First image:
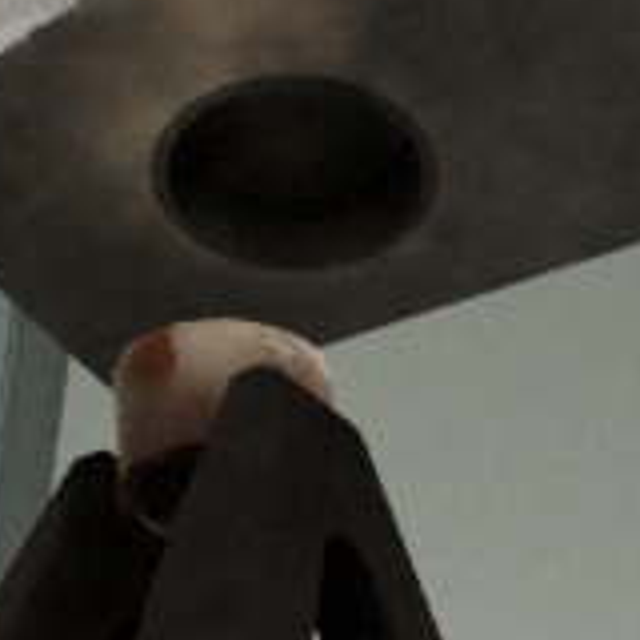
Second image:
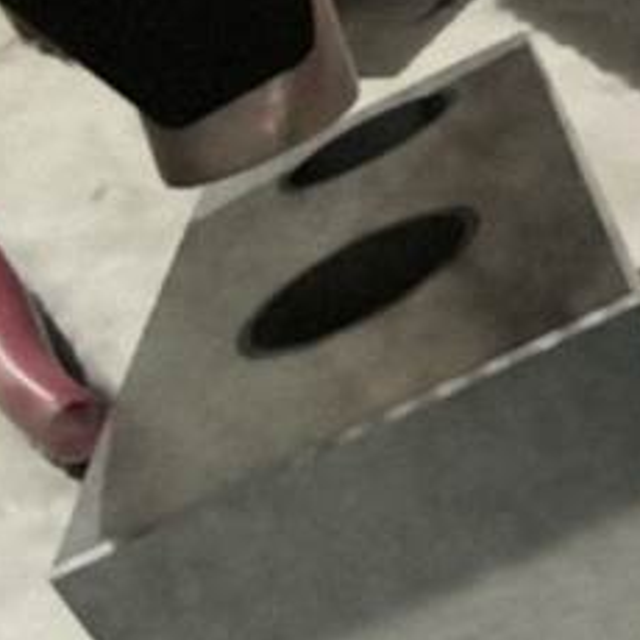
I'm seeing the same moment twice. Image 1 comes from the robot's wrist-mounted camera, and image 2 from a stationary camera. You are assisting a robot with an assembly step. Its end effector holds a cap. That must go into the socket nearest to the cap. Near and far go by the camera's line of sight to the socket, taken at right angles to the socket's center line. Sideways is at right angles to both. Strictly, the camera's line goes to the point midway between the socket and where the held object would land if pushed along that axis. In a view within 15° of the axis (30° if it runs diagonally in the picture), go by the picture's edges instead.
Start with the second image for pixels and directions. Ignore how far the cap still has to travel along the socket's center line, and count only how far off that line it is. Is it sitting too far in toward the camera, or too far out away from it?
Too far in toward the camera
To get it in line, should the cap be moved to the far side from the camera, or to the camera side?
To the far side from the camera, 8.2 mm.
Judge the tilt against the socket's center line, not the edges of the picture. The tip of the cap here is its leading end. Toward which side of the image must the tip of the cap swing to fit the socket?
Right
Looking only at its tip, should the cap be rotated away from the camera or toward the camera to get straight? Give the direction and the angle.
Toward the camera, 2°
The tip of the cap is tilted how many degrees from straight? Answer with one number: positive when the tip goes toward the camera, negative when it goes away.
-2°
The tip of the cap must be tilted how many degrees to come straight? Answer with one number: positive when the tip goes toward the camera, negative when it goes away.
+2°
